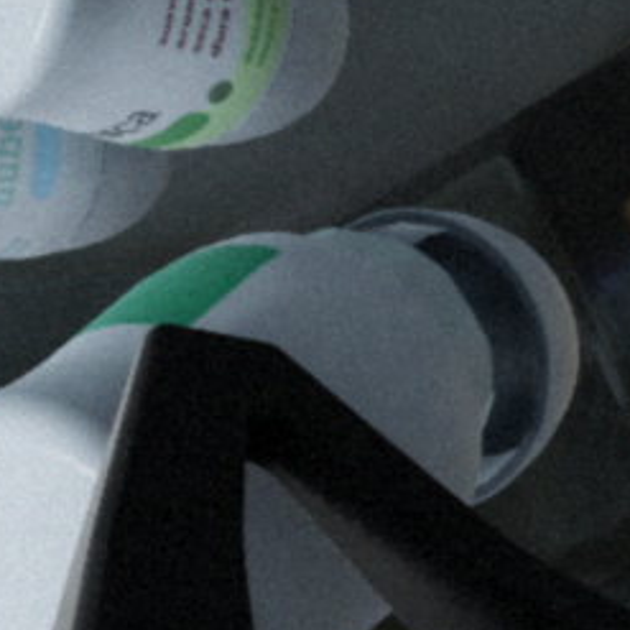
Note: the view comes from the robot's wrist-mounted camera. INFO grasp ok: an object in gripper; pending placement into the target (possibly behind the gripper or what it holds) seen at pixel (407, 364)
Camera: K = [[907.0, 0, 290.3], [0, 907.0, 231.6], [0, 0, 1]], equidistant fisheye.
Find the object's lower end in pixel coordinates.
(356, 366)
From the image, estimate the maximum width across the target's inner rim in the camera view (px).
277 px
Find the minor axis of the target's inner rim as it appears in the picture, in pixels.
236 px
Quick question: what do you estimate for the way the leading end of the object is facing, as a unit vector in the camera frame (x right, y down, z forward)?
[0.46, -0.23, 0.86]
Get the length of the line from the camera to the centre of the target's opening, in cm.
15.6 cm
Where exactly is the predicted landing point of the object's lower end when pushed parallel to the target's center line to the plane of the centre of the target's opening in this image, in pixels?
(397, 353)
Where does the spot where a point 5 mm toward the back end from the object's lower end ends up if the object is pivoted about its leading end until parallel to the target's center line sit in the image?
(338, 371)
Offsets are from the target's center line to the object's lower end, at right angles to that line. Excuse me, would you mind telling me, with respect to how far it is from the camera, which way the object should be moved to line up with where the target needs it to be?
Nearer the camera
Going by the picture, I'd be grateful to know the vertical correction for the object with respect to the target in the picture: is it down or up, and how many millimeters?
Down, 2.3 mm
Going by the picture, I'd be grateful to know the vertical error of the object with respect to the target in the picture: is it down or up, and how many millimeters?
Up, 2.3 mm
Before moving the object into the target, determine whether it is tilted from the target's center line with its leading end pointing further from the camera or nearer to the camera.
Further
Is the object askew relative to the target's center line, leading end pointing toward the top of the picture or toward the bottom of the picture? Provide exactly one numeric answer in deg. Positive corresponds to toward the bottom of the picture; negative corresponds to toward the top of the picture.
-13
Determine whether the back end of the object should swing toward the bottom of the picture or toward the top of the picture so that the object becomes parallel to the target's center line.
Up
